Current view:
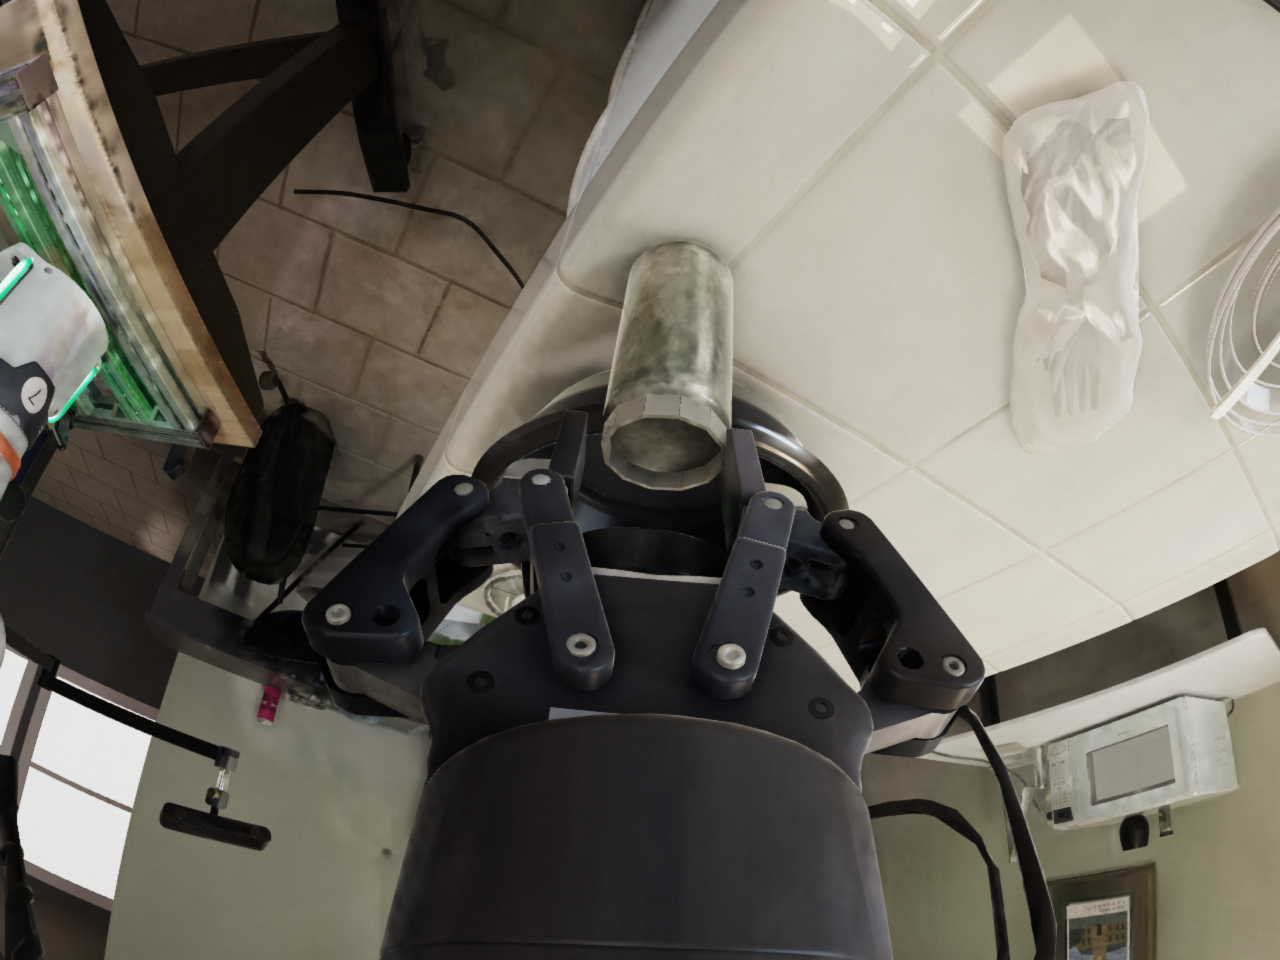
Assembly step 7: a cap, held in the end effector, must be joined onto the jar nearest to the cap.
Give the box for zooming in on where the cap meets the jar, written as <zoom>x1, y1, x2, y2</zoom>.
<zoom>540, 310, 850, 620</zoom>
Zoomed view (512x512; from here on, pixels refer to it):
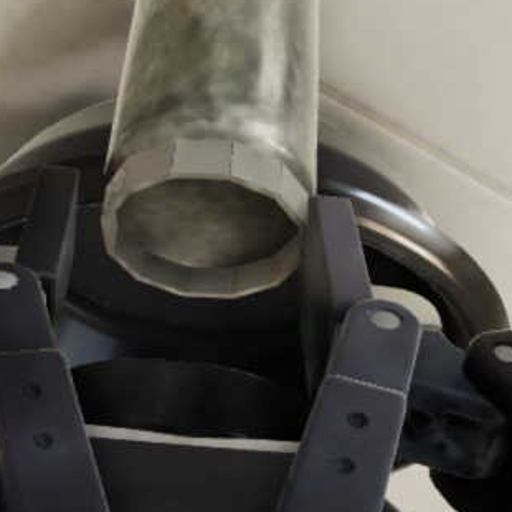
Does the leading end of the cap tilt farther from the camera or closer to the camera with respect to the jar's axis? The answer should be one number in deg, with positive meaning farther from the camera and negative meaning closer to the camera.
-9
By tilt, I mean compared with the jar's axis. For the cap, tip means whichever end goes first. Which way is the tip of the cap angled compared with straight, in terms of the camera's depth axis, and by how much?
Toward the camera, 9°
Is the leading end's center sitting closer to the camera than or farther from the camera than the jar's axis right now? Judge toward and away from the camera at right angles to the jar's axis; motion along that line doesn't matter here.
closer
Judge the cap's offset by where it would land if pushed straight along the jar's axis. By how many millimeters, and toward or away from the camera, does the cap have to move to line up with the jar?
2.9 mm away from the camera.
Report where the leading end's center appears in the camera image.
(177, 409)
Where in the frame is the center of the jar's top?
(204, 240)
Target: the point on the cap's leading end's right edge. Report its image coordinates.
(313, 423)
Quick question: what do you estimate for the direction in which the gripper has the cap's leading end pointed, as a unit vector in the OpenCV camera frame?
[0.10, -0.89, 0.43]
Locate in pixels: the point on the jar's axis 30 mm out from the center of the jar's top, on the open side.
(190, 381)
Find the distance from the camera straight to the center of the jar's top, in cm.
19.9 cm
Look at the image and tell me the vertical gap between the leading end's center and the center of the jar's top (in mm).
37.1
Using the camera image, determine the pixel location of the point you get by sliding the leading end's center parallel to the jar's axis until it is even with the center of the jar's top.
(196, 229)
